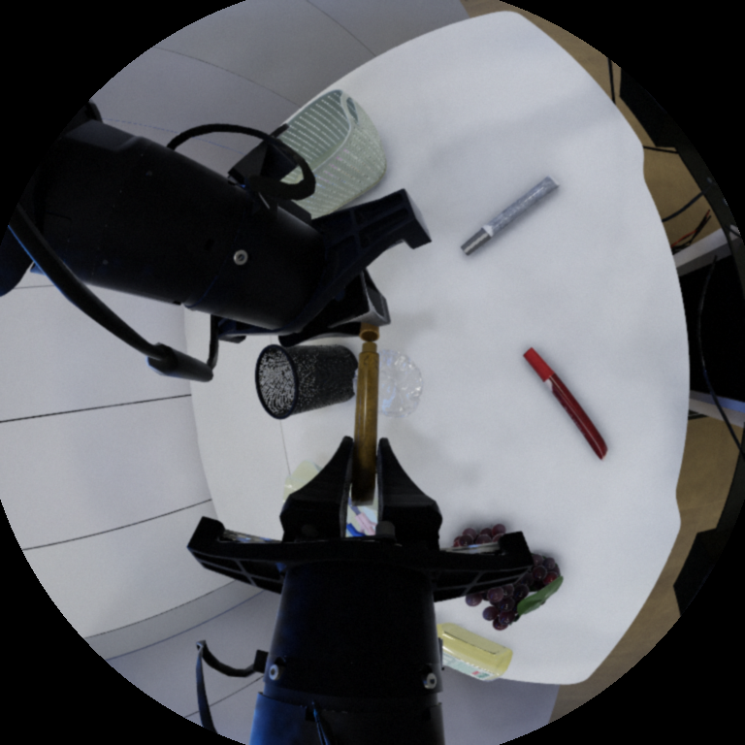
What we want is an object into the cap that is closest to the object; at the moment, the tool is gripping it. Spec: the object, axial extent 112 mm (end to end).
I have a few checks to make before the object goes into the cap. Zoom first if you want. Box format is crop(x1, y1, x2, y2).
crop(320, 290, 420, 390)
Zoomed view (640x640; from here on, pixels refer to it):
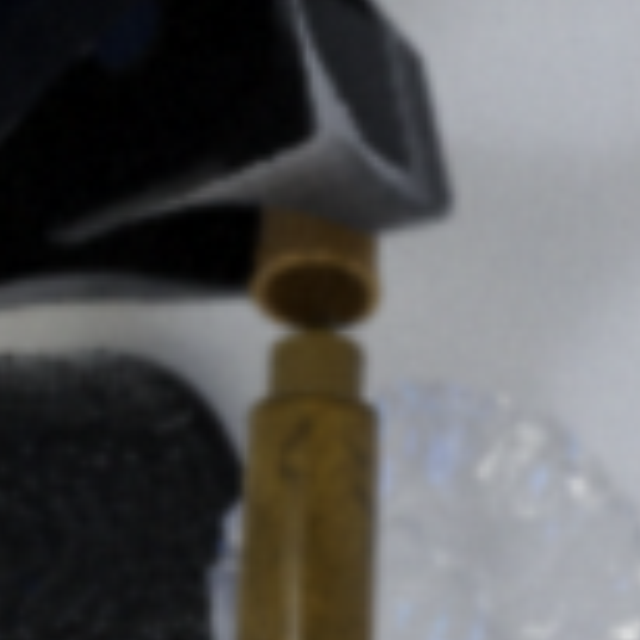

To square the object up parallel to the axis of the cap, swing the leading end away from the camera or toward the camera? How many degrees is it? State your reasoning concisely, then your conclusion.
If it were straight, the object would be seen about 53° from end-on
It's seen about 60° from end-on
Its rear end leans 60 - 53 = 7° away from the camera, so its leading end points toward the camera
So: 7° away

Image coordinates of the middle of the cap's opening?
(316, 295)

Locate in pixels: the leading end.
(319, 311)

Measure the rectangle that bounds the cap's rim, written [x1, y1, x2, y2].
[264, 263, 368, 326]

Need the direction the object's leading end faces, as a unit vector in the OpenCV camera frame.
[0.04, -0.92, 0.38]

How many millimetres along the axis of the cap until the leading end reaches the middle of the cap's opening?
2.5 mm

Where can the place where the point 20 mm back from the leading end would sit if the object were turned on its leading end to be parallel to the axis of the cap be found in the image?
(313, 465)

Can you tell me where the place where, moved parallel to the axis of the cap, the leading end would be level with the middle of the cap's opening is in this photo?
(320, 293)
